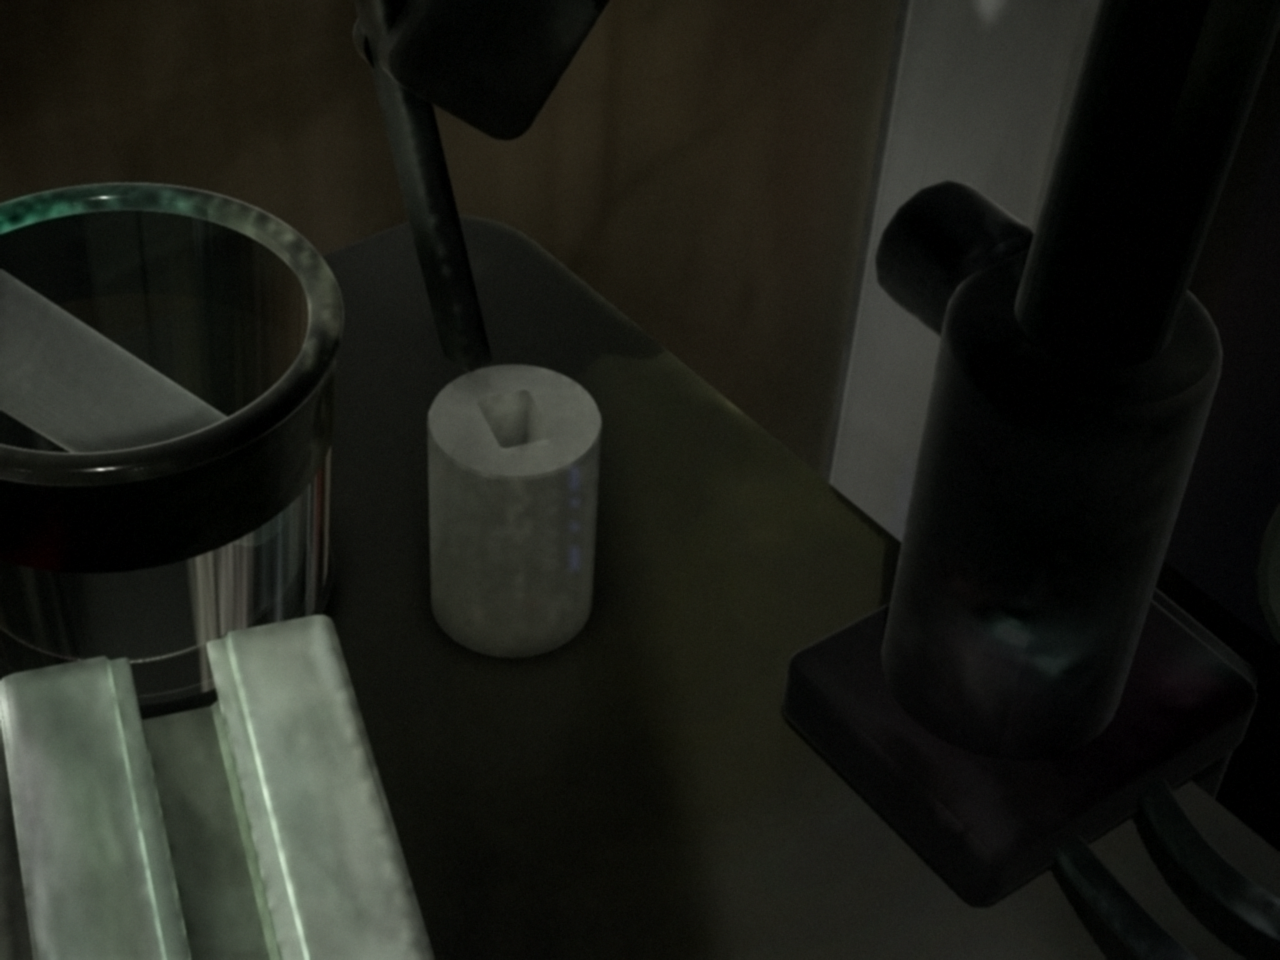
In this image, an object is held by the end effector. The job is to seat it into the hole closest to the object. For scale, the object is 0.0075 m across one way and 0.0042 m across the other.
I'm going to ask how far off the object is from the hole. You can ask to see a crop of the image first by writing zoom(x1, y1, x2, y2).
zoom(340, 180, 700, 540)
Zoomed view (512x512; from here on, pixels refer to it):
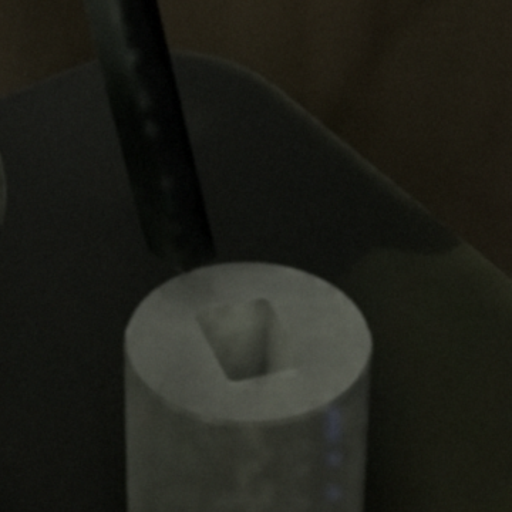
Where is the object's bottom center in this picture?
(182, 256)
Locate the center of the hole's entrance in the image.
(248, 339)
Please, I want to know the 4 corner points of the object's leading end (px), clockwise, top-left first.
(145, 252), (180, 236), (219, 259), (184, 277)
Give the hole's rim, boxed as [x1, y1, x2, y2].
[192, 296, 305, 383]
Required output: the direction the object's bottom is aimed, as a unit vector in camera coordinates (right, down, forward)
[0.17, 0.83, 0.54]
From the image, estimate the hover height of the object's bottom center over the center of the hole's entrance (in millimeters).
7 mm
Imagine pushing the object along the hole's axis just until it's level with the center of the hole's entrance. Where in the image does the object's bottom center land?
(182, 312)
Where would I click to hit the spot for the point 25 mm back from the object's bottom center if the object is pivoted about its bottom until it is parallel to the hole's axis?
(181, 48)
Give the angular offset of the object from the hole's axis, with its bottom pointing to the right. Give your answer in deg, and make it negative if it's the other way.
12
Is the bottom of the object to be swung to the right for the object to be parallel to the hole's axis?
No
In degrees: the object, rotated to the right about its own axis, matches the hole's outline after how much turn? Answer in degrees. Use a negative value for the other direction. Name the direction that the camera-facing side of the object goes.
-14
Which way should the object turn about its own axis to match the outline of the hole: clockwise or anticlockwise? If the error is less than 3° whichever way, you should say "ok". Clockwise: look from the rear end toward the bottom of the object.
Clockwise
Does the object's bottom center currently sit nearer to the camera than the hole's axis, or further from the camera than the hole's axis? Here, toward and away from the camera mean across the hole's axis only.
Further
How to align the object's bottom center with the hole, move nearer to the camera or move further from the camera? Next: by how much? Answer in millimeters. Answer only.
Nearer, 4 mm
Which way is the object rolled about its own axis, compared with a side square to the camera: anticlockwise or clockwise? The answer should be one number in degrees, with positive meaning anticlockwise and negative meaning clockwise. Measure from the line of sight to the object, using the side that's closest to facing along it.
25
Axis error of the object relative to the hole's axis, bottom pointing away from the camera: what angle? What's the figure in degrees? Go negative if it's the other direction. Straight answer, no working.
-10
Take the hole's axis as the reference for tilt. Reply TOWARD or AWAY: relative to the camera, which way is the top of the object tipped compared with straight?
AWAY
